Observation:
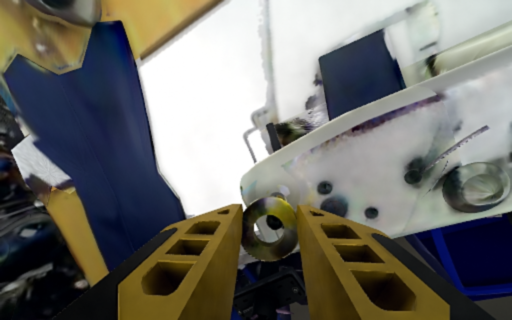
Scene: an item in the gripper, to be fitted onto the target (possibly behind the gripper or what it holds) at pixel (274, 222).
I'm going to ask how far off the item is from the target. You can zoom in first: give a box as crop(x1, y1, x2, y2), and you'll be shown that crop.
crop(220, 190, 320, 290)
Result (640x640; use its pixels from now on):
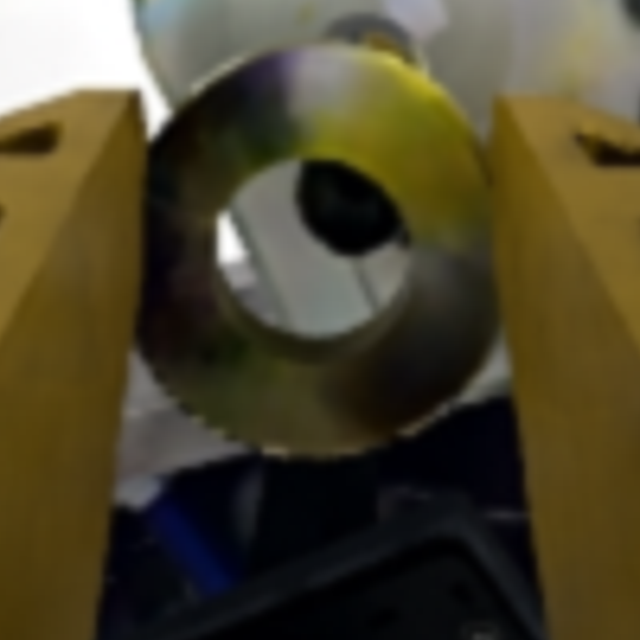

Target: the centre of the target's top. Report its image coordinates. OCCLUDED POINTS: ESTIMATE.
(351, 211)

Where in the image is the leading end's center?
(309, 235)

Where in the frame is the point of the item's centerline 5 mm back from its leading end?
(308, 257)

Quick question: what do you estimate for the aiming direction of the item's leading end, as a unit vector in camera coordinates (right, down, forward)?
[0.09, 0.01, 1.00]

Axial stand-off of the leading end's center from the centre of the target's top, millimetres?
4.7 mm

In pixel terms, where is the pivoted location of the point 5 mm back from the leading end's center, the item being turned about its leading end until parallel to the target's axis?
(303, 267)

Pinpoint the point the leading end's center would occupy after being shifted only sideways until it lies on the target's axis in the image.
(348, 239)

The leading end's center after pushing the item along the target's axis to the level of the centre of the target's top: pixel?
(314, 206)

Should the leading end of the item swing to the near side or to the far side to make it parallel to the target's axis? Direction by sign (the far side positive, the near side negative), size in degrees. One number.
-11.8

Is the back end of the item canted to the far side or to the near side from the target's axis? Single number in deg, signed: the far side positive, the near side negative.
-11.8

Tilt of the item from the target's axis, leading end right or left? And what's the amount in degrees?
Left, 3.7 degrees

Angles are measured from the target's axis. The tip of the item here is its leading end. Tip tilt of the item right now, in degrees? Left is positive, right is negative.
+3.7°
